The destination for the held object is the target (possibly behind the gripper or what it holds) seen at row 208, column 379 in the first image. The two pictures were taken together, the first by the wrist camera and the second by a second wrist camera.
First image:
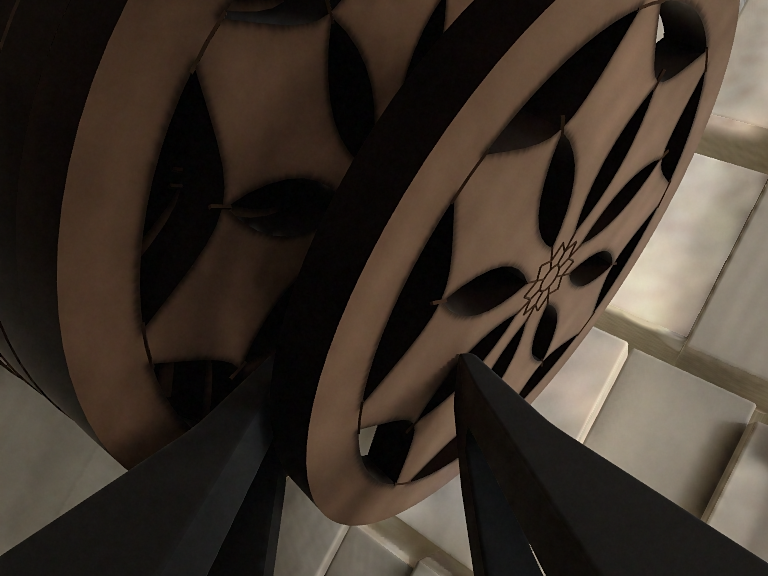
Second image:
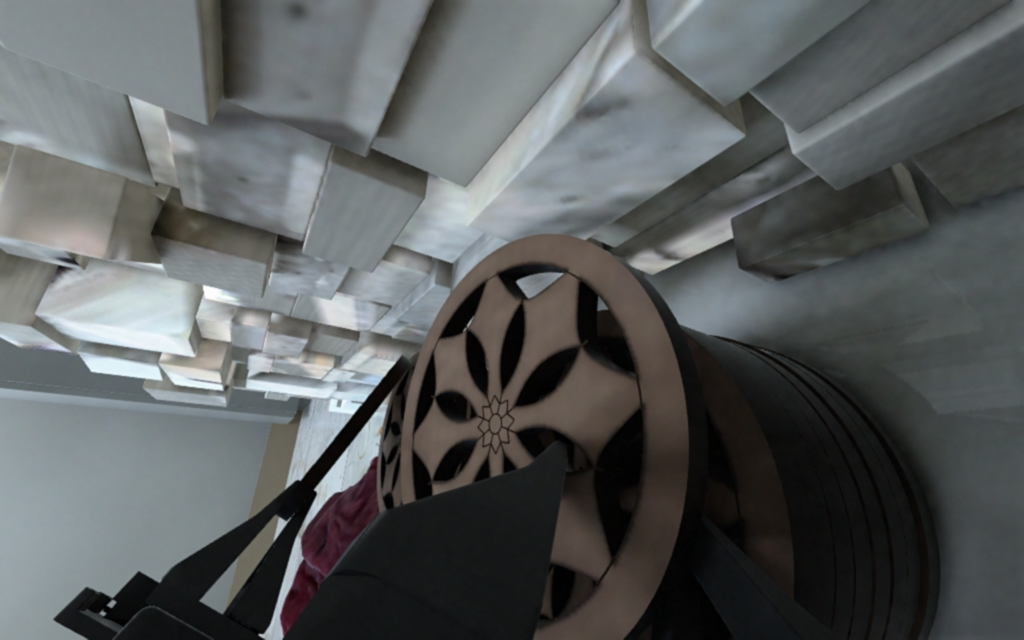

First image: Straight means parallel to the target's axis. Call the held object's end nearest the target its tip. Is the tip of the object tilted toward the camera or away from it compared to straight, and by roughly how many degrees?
Away from the camera, 5°

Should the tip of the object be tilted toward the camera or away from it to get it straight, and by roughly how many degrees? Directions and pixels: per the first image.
Toward the camera, 5°

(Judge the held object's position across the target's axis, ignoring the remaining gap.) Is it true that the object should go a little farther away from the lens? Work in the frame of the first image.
No

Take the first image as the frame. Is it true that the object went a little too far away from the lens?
Yes

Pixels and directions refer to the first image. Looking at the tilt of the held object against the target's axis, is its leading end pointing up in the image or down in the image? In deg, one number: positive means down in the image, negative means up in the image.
-8

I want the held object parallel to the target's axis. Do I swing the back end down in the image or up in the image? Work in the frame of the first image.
up

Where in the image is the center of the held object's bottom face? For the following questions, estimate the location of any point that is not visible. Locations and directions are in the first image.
(514, 256)

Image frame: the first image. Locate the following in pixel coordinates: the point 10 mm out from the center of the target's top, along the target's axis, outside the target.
(419, 225)

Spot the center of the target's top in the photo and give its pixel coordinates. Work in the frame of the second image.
(581, 496)

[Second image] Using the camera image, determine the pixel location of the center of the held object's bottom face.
(516, 425)

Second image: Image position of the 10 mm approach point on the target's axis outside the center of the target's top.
(558, 496)

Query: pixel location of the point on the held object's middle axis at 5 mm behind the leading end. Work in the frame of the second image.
(505, 424)

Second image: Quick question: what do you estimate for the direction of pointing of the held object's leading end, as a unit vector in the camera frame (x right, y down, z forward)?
[0.75, 0.23, 0.62]

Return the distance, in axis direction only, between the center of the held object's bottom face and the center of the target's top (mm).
23.8 mm

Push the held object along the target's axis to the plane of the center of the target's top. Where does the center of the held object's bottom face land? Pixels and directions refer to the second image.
(568, 432)

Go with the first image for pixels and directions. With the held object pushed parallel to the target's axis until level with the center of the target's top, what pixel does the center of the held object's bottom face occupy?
(427, 219)

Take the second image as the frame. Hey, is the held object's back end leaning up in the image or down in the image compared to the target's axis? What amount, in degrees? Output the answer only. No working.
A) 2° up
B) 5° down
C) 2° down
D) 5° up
C

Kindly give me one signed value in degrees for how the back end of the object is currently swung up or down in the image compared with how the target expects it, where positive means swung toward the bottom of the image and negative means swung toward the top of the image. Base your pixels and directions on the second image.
+2°
